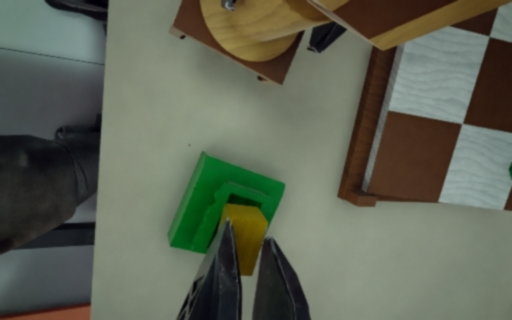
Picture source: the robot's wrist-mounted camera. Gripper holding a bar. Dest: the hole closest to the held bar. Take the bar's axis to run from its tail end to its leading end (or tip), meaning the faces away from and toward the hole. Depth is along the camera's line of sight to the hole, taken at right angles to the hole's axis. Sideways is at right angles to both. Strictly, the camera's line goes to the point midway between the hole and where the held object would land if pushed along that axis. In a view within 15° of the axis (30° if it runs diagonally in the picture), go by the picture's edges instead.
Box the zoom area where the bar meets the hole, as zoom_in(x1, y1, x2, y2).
zoom_in(170, 170, 300, 300)
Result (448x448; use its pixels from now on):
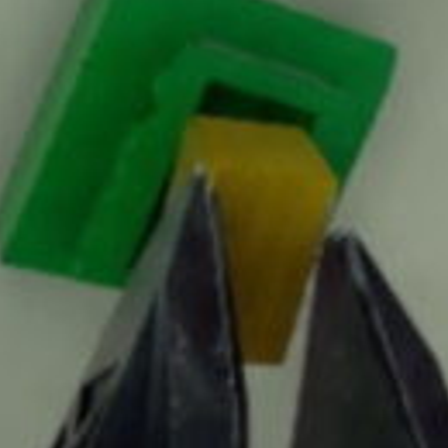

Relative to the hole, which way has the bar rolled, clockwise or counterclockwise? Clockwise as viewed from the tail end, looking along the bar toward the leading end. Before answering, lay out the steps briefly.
Across its leading end, its midline runs from (163, 204) to (280, 215)
Matched to the hole, that would run from (167, 194) to (276, 225)
So it's rolled about 10° counterclockwise
=> counterclockwise

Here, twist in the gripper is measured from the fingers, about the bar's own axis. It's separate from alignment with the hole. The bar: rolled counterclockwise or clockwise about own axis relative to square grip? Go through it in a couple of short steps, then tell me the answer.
Across its leading end, its midline runs from (163, 204) to (280, 215)
Square in the fingers, that would run from (166, 197) to (278, 222)
So it's rolled about 8° counterclockwise
=> counterclockwise

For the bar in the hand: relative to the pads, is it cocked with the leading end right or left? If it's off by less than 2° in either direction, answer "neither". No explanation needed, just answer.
neither

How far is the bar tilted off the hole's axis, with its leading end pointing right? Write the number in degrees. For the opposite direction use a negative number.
6

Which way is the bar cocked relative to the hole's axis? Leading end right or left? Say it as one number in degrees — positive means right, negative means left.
6

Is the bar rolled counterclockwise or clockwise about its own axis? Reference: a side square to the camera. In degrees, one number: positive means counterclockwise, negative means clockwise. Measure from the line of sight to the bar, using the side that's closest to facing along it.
-35
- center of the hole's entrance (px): (225, 189)
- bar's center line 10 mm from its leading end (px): (241, 252)
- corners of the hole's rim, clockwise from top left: (207, 77), (321, 113), (241, 293), (125, 269)
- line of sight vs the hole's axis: 33°
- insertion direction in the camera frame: [-0.38, -0.24, 0.89]
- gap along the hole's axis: 3.8 mm
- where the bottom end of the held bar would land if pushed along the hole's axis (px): (214, 197)
